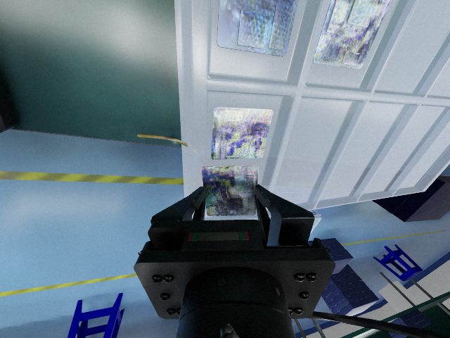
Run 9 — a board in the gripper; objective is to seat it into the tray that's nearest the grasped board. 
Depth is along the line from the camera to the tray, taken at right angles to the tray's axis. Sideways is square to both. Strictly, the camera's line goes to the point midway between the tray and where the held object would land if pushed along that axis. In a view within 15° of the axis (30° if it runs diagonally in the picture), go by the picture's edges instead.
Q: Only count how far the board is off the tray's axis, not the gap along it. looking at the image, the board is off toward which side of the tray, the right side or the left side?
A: the left side
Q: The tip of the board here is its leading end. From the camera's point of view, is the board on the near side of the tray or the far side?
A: The far side.
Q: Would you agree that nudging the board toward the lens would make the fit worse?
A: No
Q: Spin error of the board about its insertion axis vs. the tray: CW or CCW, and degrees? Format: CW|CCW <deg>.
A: CCW 7
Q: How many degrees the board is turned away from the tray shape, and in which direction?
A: 7° counterclockwise
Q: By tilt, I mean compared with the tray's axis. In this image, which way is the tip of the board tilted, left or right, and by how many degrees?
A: Right, 13 degrees
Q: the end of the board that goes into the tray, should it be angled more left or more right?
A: left
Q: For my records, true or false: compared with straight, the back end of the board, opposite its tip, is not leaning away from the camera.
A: True
